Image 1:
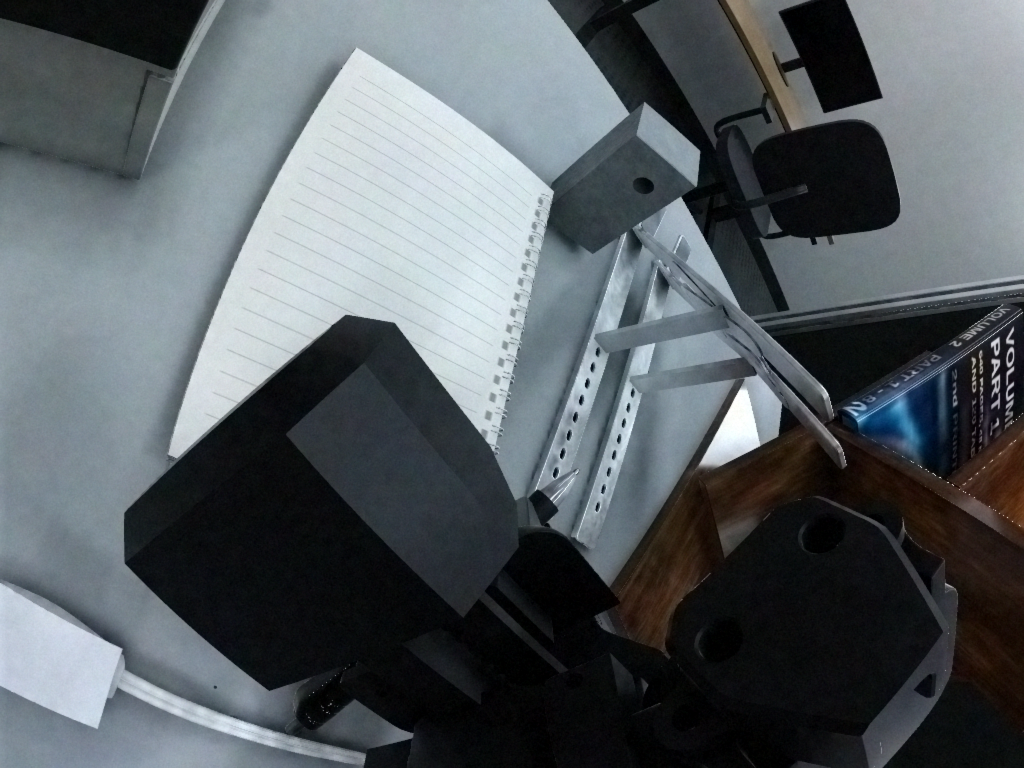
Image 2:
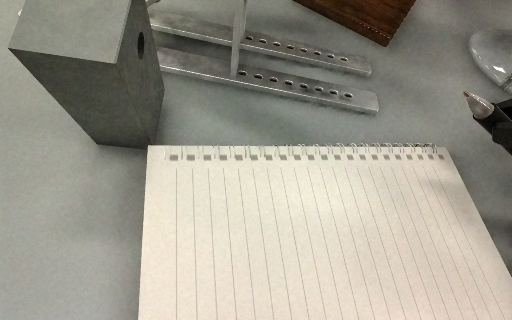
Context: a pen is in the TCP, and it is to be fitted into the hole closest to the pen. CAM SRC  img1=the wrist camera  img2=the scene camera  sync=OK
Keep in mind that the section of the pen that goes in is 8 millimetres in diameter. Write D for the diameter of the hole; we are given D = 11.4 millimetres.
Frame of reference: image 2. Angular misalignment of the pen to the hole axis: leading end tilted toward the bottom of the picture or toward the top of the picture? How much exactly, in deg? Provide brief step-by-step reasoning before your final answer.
Leading end at (463, 91)
20 mm back along its center line: (488, 115)
If it were straight, that would be at (498, 97)
The difference has a component of 19.9 px toward the bottom of the picture
At about 2.1 px/mm, that's 19.9 / 2.1 = 9.5 mm
Its rear end leans asin(9.5 / 20) = 28° that way, so its leading end points toward the top of the picture
=> 28 degrees up
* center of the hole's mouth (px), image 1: (643, 185)
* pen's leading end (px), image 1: (579, 468)
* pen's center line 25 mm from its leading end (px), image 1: (531, 516)
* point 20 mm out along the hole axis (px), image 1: (637, 210)
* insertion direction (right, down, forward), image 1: [0.30, -0.86, 0.41]
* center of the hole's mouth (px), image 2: (141, 45)
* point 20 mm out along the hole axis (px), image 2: (189, 53)
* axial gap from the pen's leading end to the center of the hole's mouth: 154.0 mm
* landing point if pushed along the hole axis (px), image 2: (141, 40)
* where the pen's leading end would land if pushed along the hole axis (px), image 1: (647, 188)
